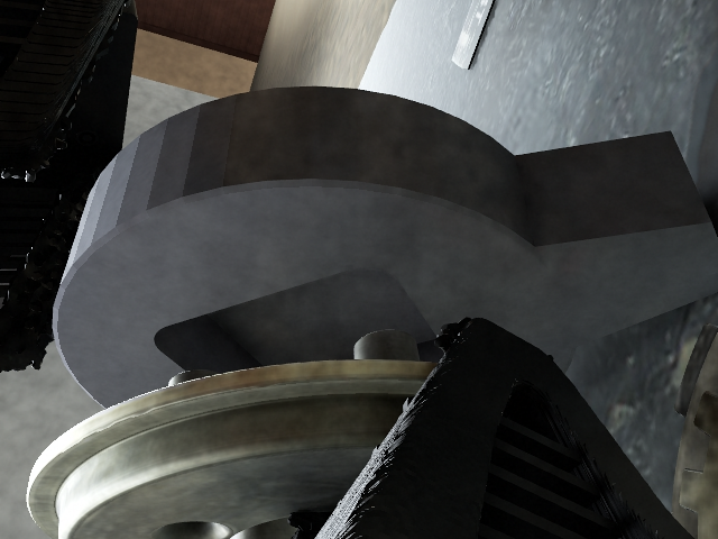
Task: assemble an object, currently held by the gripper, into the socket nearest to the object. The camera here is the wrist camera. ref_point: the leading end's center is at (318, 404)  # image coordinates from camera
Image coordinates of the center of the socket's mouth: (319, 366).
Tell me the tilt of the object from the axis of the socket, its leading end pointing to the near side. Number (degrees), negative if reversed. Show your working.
If it were straight, the object would be seen about 61° from end-on
It's seen about 64° from end-on
Its back end leans 64 - 61 = 3° to the far side, so its leading end points to the near side
Answer: 3
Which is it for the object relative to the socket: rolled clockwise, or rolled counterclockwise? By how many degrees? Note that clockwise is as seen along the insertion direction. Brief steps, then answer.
Across its leading end, its midline runs from (210, 425) to (432, 381)
Matched to the socket, that would run from (221, 432) to (426, 372)
So it's rolled about 11° clockwise
Answer: clockwise, 11 deg
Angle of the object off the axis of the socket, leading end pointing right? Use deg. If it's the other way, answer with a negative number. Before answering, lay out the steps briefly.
Leading end at (318, 404)
20 mm back along its center line: (324, 494)
If it were straight, that would be at (316, 492)
The difference has a component of 7.6 px right
At about 4.94 px/mm, that's 7.6 / 4.94 = 1.5 mm
Its back end leans asin(1.5 / 20) = 4° that way, so its leading end points left
Answer: -4
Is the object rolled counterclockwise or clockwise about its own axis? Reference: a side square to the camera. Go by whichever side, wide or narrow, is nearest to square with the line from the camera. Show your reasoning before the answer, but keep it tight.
Across its leading end, its midline runs from (210, 425) to (432, 381)
Square to the camera, that would run from (202, 412) to (433, 396)
So it's rolled about 15° counterclockwise
Answer: counterclockwise
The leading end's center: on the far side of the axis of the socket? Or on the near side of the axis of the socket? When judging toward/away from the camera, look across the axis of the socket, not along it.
far side
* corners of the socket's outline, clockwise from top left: (139, 334), (383, 259), (476, 394), (274, 441)
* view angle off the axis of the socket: 58 deg
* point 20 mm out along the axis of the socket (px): (317, 452)
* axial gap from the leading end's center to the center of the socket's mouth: 5.8 mm
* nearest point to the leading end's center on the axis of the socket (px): (318, 390)
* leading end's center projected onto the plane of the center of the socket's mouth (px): (319, 381)
